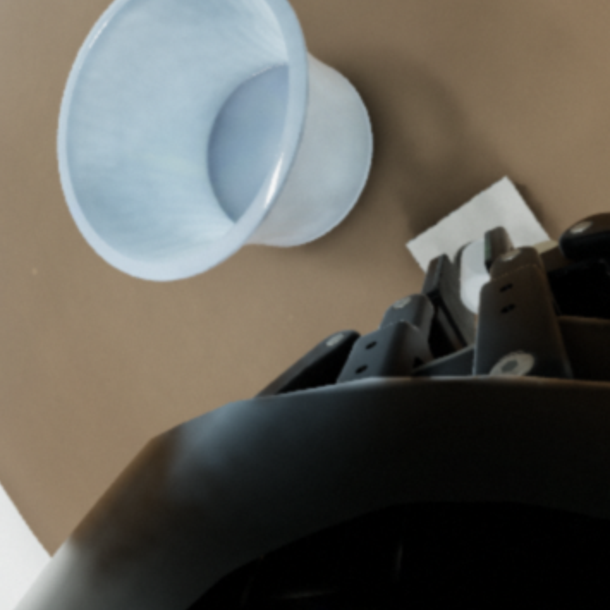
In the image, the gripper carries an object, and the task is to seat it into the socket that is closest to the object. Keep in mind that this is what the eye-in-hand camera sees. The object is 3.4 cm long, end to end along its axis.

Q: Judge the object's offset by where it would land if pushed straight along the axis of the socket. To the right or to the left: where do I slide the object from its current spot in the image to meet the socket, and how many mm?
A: To the left, 2.7 mm
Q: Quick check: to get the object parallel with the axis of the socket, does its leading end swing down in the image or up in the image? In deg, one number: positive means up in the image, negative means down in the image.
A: -14
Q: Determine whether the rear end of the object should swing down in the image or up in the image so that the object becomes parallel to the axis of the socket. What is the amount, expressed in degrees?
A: up, 14°
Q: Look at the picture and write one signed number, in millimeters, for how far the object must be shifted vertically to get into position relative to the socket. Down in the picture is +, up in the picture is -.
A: +2.0 mm
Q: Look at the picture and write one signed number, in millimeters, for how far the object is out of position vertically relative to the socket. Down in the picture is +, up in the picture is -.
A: -2.0 mm
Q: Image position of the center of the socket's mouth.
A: [476, 263]
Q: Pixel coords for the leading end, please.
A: [483, 258]
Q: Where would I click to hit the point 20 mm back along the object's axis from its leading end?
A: [484, 278]
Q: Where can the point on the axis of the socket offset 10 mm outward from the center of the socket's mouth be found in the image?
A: [476, 265]
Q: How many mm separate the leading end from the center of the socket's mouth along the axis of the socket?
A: Can't tell exactly from nearly end-on: roughly 0 to 10 mm. A look from the side would help.
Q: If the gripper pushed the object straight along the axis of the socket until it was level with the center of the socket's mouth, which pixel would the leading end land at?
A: [483, 258]
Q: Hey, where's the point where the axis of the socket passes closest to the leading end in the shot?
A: [476, 264]
